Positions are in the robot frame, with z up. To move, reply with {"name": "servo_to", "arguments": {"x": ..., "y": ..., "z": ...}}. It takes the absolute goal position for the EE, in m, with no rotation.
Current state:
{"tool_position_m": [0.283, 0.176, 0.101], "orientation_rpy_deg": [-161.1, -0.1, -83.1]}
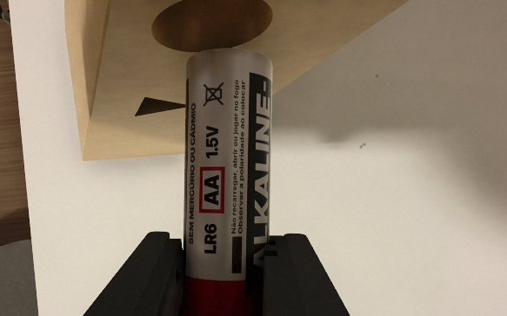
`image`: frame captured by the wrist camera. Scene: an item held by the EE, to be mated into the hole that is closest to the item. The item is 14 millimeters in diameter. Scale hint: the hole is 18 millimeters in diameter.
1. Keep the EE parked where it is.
{"name": "servo_to", "arguments": {"x": 0.283, "y": 0.176, "z": 0.101}}
